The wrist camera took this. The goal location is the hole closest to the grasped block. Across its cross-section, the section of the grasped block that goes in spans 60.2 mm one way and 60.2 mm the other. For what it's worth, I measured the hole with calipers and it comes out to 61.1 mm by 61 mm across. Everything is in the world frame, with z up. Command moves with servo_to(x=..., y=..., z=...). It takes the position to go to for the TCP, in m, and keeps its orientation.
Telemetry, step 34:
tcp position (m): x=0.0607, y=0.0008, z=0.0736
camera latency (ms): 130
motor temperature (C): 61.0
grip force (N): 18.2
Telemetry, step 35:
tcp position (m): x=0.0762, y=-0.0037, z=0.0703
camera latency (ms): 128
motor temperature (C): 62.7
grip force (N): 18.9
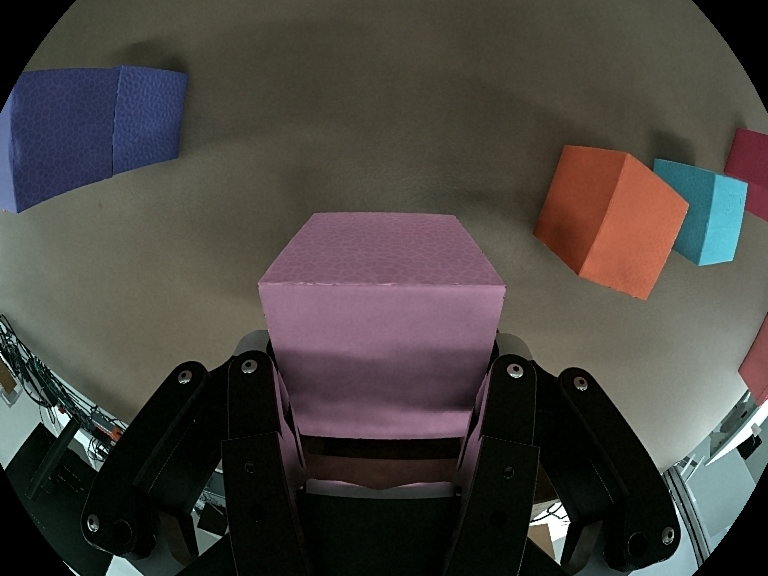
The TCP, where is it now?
x=0.0762, y=-0.0037, z=0.0703
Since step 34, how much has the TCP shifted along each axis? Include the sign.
x=0.0155, y=-0.0045, z=-0.0033
